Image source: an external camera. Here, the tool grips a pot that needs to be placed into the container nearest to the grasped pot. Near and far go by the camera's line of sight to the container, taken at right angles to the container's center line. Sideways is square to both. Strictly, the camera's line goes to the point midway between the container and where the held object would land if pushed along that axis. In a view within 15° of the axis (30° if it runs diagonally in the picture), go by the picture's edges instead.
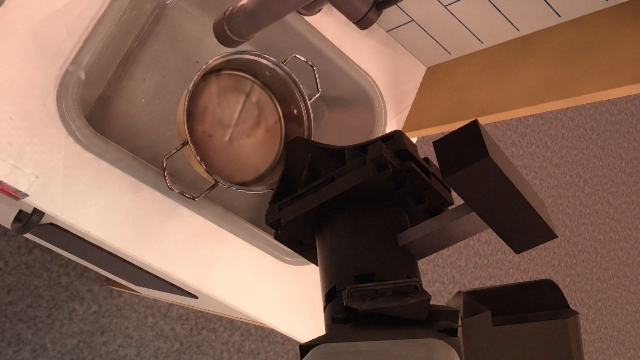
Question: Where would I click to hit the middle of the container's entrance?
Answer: (251, 104)
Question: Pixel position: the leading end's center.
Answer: (233, 128)
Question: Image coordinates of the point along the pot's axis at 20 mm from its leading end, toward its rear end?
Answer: (245, 124)
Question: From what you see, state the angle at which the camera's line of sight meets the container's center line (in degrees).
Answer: 29
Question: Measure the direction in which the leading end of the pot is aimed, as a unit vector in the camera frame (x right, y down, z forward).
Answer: [-0.55, 0.08, 0.83]
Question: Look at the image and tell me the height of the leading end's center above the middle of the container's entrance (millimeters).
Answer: 8
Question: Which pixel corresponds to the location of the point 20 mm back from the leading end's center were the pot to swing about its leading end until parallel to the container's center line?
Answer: (245, 124)
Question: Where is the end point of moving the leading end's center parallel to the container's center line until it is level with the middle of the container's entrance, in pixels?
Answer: (228, 130)
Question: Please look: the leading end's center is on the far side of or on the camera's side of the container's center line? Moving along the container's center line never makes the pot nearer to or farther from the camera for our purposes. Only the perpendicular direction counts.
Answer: camera's side
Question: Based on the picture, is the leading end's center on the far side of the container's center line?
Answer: no
